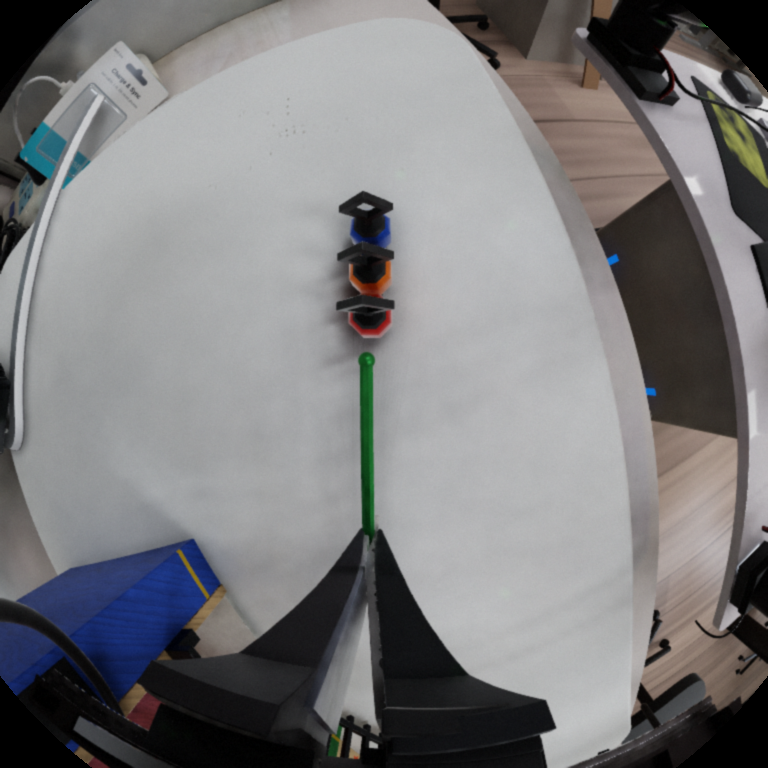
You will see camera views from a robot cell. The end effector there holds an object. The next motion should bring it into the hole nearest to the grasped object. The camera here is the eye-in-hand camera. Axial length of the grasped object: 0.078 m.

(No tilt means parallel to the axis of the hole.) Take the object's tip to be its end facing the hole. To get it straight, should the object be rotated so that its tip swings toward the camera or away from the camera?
Toward the camera
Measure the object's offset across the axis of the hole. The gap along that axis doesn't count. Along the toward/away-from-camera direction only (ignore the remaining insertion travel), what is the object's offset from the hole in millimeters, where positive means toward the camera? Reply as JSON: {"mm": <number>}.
{"mm": 3}
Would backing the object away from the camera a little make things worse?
No
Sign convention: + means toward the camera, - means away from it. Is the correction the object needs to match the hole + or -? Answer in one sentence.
The correction is -.
